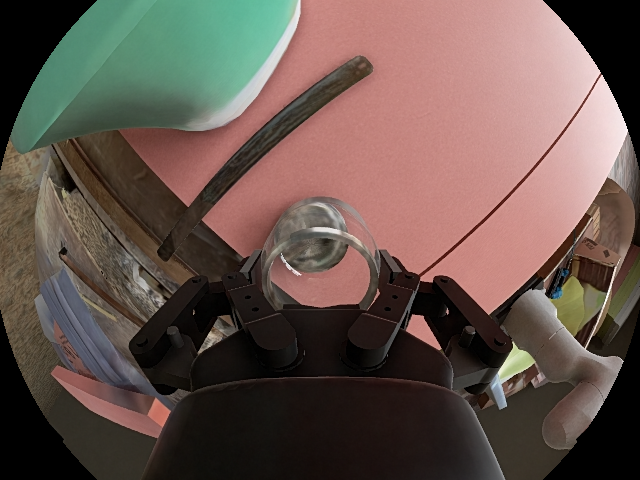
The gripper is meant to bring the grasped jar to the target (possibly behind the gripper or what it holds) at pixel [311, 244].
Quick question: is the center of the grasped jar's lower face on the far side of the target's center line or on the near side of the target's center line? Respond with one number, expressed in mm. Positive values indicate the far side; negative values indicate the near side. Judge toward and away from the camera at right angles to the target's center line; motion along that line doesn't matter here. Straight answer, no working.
-11.9
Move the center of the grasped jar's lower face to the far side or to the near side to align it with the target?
far side
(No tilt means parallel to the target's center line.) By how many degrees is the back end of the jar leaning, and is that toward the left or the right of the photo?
2°, toward the left.
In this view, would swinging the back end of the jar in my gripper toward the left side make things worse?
Yes
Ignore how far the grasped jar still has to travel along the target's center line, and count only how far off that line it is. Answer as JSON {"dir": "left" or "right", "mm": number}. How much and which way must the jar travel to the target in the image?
{"dir": "left", "mm": 8.5}
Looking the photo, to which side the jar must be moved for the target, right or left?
Left
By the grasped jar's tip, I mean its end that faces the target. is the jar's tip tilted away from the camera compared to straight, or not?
yes
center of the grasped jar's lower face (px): x=321, y=242
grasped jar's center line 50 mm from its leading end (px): x=320, y=275
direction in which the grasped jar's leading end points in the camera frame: [0.01, -0.38, 0.92]
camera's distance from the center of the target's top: 20.3 cm
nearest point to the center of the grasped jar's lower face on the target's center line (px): x=310, y=255
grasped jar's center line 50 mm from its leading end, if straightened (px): x=322, y=279
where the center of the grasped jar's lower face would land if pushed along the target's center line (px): x=320, y=232
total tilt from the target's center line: 3°
